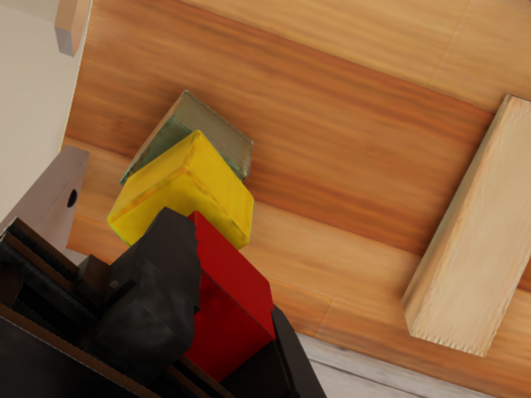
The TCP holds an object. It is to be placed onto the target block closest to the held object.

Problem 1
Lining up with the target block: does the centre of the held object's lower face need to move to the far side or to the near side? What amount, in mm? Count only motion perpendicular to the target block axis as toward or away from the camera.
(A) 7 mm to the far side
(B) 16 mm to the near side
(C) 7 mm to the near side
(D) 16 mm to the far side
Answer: C
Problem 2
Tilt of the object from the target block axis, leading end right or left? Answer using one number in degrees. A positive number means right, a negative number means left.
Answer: -5
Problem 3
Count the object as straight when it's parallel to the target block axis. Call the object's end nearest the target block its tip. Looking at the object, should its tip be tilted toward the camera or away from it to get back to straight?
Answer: toward
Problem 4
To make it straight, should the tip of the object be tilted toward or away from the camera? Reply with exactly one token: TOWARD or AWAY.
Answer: TOWARD
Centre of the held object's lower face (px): (194, 277)
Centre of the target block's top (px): (177, 233)
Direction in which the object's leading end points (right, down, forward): [-0.03, -0.38, 0.92]
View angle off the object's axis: 30 degrees
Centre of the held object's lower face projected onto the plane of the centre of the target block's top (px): (198, 262)
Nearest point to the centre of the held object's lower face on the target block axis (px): (172, 247)
